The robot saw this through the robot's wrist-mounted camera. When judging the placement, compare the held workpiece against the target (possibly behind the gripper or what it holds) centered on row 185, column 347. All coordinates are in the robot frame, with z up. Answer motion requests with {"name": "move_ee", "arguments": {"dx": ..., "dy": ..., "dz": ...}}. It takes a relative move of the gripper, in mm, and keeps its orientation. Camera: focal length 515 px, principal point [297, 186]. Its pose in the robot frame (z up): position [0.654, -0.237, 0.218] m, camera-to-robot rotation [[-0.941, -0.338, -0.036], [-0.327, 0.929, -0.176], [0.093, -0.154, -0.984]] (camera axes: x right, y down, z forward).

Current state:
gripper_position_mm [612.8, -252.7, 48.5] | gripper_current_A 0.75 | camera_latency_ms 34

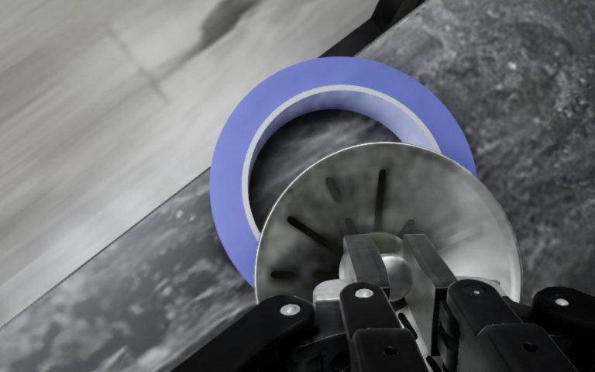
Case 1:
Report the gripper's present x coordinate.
612.8 mm
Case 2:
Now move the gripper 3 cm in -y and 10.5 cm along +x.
{"name": "move_ee", "arguments": {"dx": 105.0, "dy": -30.0, "dz": 0.0}}
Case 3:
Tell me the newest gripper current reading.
0.75 A
